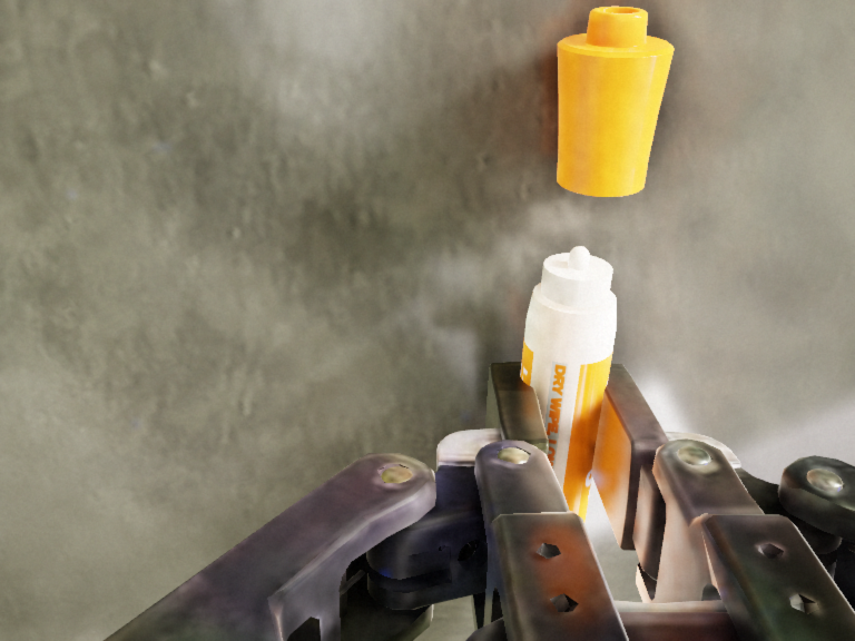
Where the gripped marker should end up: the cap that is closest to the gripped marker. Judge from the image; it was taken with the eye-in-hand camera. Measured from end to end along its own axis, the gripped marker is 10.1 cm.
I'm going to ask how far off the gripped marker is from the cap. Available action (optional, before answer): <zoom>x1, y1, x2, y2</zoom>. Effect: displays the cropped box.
<zoom>430, 100, 800, 470</zoom>
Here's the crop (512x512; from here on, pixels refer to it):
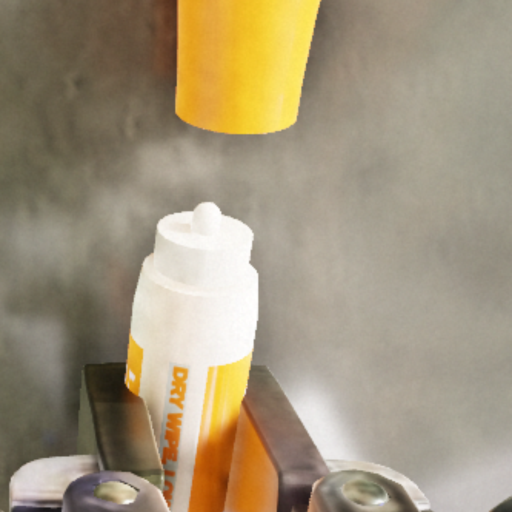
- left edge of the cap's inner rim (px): [180, 108]
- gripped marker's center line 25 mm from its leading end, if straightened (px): [192, 362]
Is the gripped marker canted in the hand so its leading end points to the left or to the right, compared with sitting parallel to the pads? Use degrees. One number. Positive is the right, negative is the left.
0
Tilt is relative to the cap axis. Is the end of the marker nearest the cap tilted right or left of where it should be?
right
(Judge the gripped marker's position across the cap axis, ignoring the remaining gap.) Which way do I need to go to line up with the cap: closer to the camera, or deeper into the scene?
Deeper into the scene.
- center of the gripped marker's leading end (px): [208, 203]
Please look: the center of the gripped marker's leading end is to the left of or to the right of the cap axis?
left
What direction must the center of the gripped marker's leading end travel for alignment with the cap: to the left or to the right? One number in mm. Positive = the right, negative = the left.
2.2
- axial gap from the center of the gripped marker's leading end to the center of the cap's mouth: 11.5 mm
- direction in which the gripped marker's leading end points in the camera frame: [0.03, -0.88, -0.47]
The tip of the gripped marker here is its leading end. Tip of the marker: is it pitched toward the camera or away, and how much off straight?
Away, 2°
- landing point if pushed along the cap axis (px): [216, 120]
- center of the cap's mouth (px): [235, 112]
